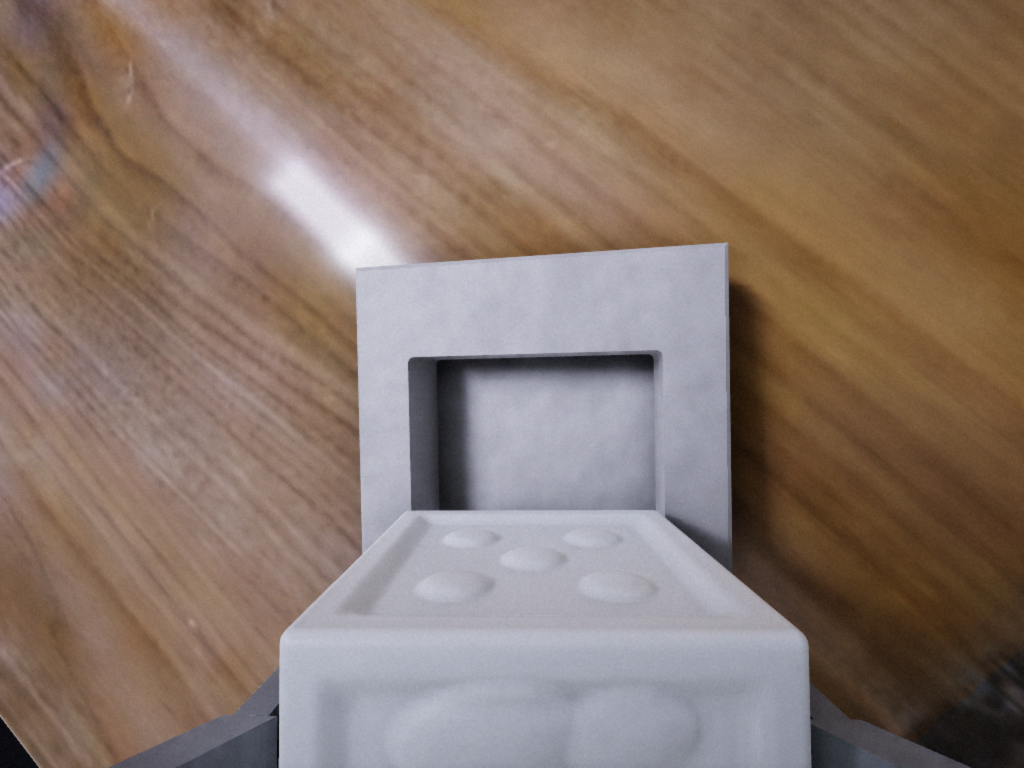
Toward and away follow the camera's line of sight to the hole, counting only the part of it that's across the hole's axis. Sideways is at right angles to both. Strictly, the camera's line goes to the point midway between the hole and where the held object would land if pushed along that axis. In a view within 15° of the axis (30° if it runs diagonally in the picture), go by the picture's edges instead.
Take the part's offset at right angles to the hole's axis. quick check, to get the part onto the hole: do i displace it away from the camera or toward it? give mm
toward the camera, 29 mm
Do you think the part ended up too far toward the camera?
No
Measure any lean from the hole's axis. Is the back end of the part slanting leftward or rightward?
It slants rightward.
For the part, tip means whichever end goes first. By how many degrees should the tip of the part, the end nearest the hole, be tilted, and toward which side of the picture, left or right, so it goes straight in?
8° to the right
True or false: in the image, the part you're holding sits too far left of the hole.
False
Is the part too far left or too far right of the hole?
right
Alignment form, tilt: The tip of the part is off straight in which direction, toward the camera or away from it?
The tip is off straight by 6° away from the camera.
